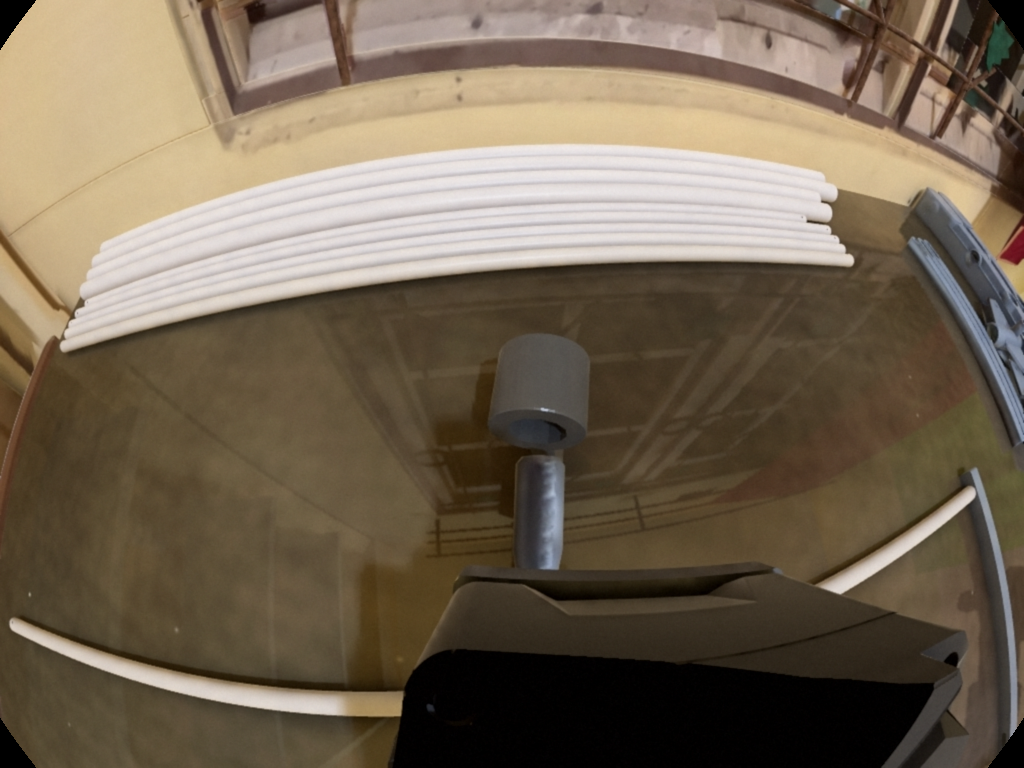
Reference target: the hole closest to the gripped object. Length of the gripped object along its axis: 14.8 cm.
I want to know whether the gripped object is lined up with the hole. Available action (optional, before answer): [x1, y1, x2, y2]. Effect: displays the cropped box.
[430, 370, 640, 580]
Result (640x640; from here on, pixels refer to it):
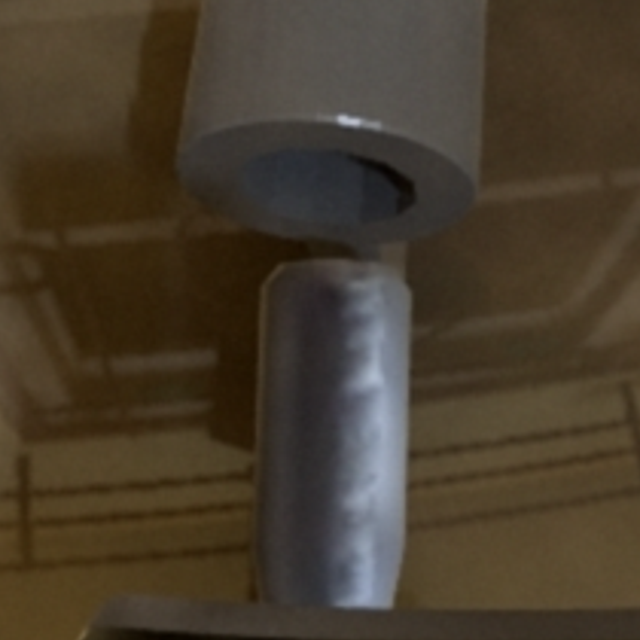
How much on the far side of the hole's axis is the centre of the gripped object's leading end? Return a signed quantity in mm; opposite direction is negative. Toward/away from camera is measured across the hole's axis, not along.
1.9
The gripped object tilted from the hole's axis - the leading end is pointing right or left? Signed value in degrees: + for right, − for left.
-5
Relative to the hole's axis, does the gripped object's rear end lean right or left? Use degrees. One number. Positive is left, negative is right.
-5
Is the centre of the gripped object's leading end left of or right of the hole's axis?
Right
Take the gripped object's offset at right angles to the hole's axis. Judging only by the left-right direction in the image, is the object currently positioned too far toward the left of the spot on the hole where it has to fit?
No
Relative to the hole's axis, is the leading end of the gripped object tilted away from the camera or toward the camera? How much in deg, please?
Toward, 13 degrees
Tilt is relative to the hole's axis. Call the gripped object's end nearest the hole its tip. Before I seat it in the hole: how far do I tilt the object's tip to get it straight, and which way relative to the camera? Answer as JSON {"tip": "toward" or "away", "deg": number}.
{"tip": "away", "deg": 13}
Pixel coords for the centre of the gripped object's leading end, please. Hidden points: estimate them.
(336, 267)
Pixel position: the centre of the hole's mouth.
(325, 188)
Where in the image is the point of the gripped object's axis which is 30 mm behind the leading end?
(330, 531)
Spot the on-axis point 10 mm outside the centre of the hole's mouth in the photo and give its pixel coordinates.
(316, 270)
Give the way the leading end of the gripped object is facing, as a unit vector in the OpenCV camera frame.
[0.03, -0.95, 0.30]
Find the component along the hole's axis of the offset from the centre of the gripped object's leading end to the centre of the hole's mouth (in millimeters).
8.7 mm
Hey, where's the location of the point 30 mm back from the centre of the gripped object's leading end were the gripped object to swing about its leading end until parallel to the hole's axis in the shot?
(307, 527)
